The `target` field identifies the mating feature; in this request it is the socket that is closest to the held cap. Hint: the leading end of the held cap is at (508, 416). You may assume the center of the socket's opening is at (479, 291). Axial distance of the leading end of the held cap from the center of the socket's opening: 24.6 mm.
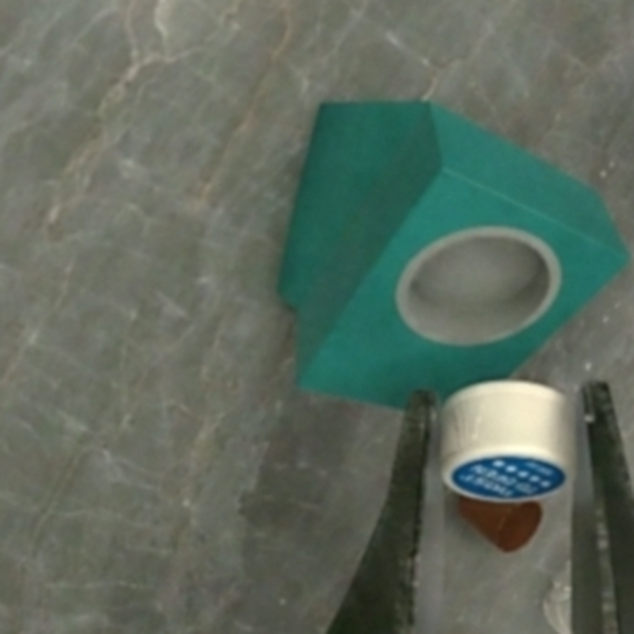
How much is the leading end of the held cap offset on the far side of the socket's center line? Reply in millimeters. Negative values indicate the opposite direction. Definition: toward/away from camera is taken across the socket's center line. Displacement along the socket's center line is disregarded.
16.2
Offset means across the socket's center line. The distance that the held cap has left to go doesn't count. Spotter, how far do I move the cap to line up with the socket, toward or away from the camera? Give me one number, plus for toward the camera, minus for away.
+16.2 mm
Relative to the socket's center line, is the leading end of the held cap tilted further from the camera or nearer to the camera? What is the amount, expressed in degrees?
Nearer, 2 degrees
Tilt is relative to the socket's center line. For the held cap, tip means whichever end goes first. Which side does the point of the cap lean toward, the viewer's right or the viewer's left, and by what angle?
The viewer's right, 13°
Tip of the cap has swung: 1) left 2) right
2
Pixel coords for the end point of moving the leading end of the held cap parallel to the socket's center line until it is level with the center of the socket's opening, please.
(488, 334)
